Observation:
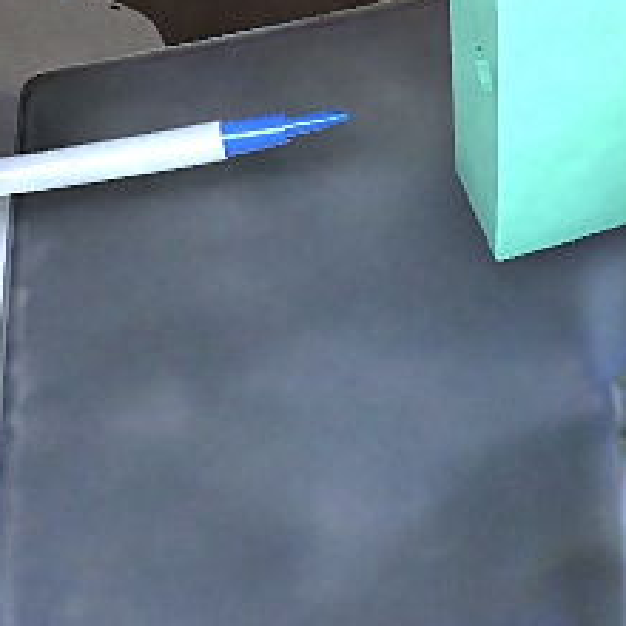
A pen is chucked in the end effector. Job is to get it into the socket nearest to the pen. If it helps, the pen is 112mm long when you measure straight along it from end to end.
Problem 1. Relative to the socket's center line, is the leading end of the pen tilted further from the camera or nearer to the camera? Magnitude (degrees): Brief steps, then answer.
If it were straight, the pen would be seen about 84° from end-on
It's seen about 91° from end-on
Its rear end leans 91 - 84 = 7° further from the camera, so its leading end points nearer to the camera
Answer: 7° nearer
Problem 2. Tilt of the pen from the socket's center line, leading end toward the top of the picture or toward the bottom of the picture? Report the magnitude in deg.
1° down
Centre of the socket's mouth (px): (483, 69)
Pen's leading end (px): (347, 115)
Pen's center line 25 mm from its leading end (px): (177, 148)
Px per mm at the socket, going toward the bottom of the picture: 6.8
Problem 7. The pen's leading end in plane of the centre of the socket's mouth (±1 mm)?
No
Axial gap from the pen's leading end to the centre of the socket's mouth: 21.5 mm
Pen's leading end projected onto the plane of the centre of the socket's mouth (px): (490, 80)
